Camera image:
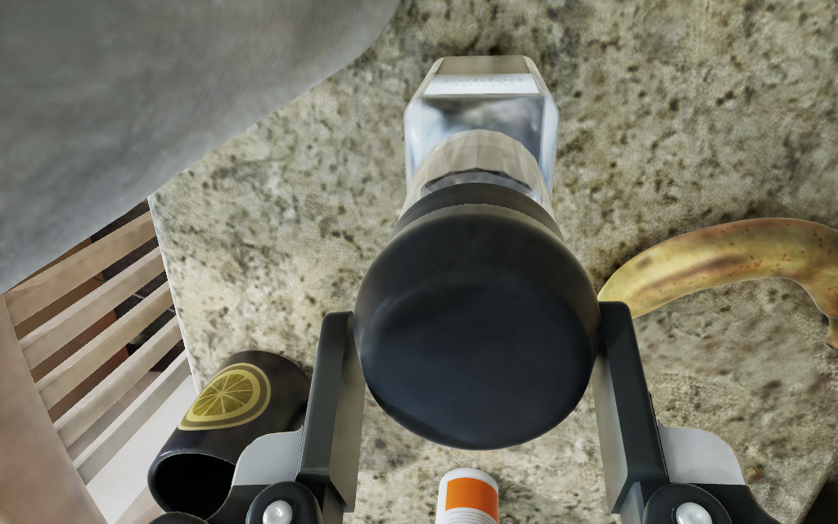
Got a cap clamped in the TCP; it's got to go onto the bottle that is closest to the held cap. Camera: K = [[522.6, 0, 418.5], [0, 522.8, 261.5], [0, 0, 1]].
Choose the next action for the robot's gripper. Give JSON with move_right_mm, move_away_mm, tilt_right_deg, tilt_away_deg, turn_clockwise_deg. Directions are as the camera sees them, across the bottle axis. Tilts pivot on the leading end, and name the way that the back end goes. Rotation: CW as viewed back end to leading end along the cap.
{"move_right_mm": -0.3, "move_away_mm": -2.9, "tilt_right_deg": -1, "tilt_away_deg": 1, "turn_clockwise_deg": 0}

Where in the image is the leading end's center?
[474, 268]

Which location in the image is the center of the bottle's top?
[474, 247]

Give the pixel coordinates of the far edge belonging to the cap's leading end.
[471, 342]

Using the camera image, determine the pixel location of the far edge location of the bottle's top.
[471, 313]

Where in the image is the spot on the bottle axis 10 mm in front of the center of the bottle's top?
[473, 265]

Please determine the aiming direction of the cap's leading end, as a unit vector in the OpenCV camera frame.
[0.10, -0.46, 0.88]

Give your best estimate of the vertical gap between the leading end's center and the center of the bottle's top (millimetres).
7 mm

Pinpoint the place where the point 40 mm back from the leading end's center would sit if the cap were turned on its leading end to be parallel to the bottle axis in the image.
[469, 367]

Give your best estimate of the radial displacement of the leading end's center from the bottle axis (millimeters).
3 mm
